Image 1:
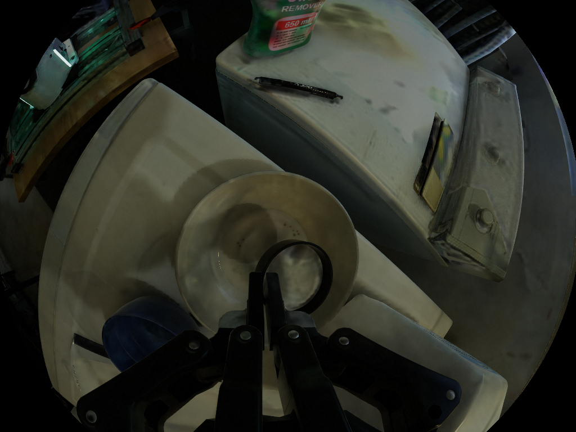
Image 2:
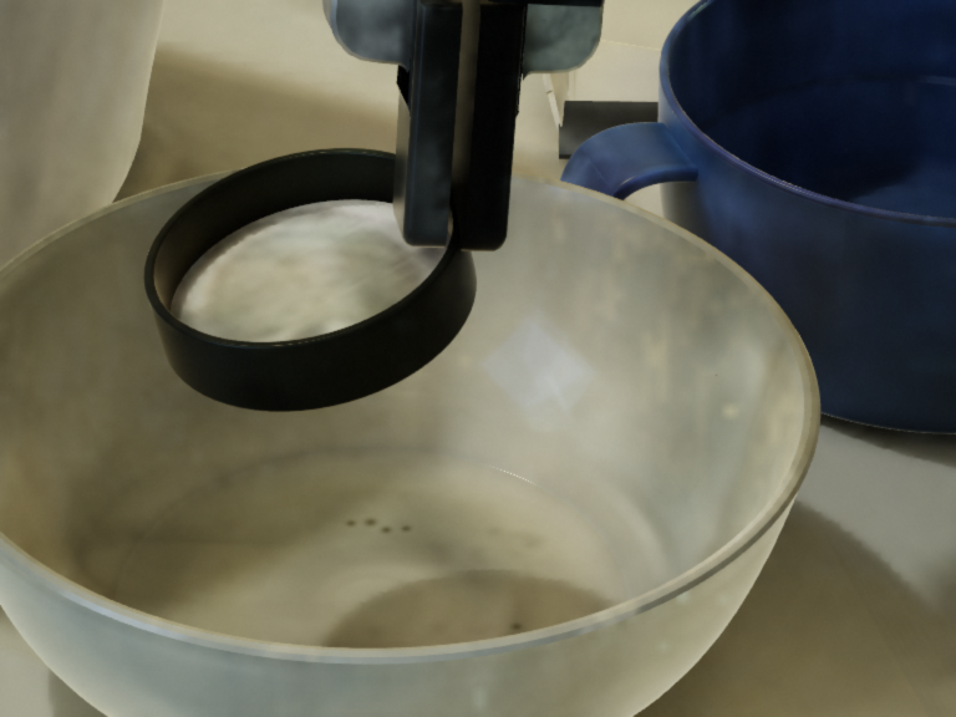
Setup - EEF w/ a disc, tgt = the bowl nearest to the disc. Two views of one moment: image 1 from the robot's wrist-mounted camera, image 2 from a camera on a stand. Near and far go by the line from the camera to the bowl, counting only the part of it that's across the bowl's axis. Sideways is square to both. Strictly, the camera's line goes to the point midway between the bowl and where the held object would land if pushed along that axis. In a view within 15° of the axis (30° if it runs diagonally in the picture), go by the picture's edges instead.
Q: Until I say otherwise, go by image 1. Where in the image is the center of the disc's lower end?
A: [290, 276]

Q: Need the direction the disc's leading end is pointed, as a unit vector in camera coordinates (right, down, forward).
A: [-0.44, -0.01, 0.90]

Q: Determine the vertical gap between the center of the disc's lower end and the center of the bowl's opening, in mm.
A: 14.0 mm

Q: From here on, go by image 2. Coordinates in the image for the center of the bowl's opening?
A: [373, 376]

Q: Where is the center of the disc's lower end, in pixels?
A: [320, 309]

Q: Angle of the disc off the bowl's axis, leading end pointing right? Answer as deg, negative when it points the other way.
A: 11.7

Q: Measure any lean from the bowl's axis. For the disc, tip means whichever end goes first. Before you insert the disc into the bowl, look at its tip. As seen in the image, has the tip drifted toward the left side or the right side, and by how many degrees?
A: The right side, 11.7 degrees

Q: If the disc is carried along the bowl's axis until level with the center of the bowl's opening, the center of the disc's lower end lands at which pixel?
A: [320, 385]

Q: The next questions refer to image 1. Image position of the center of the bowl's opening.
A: [273, 272]

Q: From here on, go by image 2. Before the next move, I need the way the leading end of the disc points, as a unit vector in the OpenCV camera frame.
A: [0.18, 0.77, 0.62]

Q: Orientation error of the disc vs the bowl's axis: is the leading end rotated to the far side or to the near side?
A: Far side

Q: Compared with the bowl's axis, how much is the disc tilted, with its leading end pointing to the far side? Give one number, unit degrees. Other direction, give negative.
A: 5.0

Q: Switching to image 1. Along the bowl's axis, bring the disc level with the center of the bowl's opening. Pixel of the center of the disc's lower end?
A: [285, 269]

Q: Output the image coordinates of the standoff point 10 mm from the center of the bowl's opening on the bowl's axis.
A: [276, 277]

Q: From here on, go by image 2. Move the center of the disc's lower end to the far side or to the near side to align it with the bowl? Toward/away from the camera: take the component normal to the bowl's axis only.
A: Far side

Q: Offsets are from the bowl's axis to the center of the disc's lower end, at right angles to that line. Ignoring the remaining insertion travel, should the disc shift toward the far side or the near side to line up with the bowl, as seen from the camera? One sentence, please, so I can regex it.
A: It should shift toward the far side.

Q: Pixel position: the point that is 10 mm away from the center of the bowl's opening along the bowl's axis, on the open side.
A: [373, 322]
